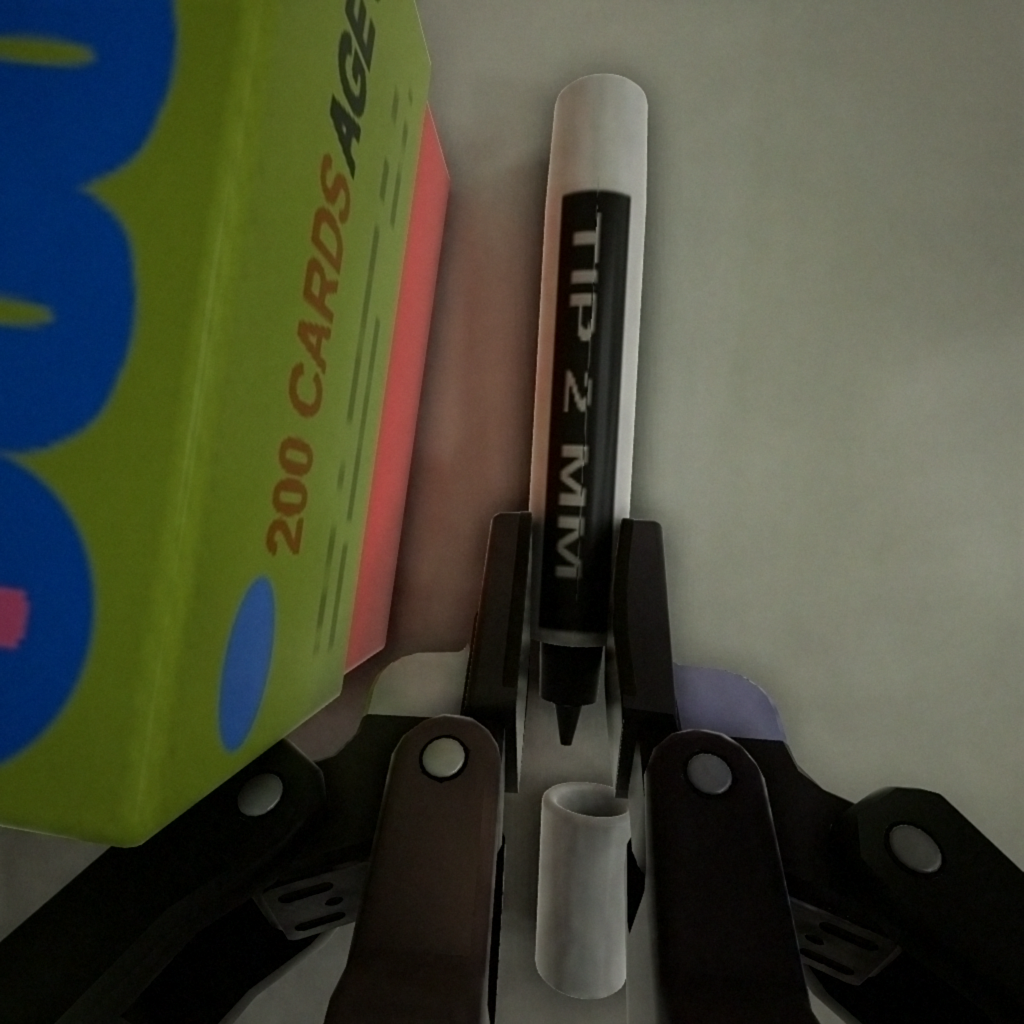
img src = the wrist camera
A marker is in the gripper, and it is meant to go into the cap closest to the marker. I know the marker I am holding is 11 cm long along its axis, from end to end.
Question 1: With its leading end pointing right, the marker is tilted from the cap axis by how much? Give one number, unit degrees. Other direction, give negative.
1
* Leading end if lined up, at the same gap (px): (595, 749)
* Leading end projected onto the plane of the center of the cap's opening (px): (562, 792)
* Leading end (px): (566, 743)
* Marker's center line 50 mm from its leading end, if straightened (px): (586, 452)
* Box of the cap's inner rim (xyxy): [555, 784, 628, 815]
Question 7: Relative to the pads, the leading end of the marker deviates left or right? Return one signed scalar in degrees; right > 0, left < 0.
0
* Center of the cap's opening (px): (591, 799)
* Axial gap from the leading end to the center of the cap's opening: 8.2 mm
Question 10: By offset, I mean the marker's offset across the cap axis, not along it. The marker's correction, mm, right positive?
4.9 mm
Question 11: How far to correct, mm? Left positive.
-4.9 mm
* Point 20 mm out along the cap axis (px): (599, 678)
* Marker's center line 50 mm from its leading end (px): (582, 451)
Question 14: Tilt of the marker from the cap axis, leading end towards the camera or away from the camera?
Away
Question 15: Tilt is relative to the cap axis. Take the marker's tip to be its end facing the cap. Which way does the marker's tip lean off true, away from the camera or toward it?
Away
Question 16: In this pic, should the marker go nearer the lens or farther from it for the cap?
Nearer
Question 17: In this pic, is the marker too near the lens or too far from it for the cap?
Too far
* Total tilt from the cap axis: 2°
